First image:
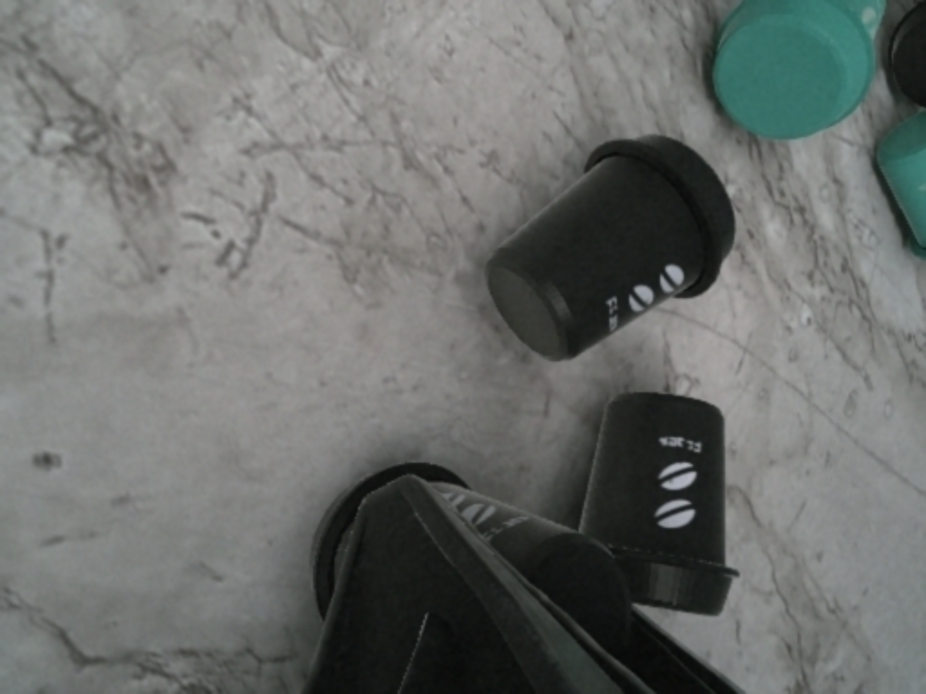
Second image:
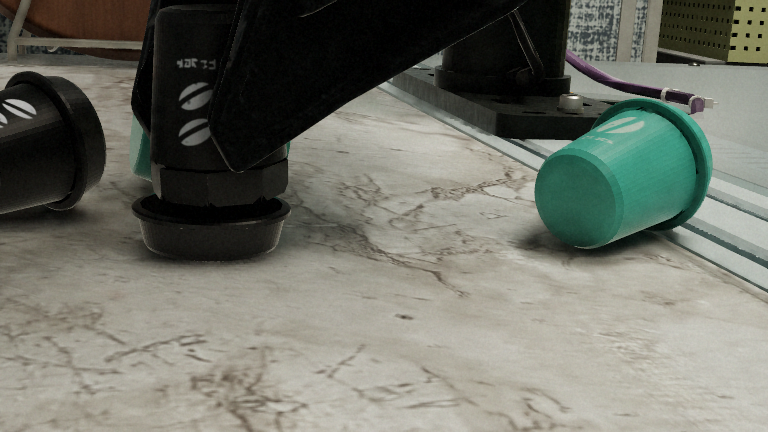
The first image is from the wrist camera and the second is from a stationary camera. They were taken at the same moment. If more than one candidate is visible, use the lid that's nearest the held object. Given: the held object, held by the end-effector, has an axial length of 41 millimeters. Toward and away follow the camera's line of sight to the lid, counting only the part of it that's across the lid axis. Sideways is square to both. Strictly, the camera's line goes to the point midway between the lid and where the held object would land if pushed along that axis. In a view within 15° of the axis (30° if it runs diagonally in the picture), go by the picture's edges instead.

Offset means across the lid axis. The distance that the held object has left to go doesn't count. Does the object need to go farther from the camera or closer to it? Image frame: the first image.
Farther from the camera, by 2.8 mm.
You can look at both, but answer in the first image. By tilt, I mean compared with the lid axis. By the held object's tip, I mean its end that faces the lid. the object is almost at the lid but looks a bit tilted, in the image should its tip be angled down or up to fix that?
its tip should be angled up.
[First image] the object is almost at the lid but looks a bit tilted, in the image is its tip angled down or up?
its tip is angled down.
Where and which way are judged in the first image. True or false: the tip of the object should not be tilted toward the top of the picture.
False
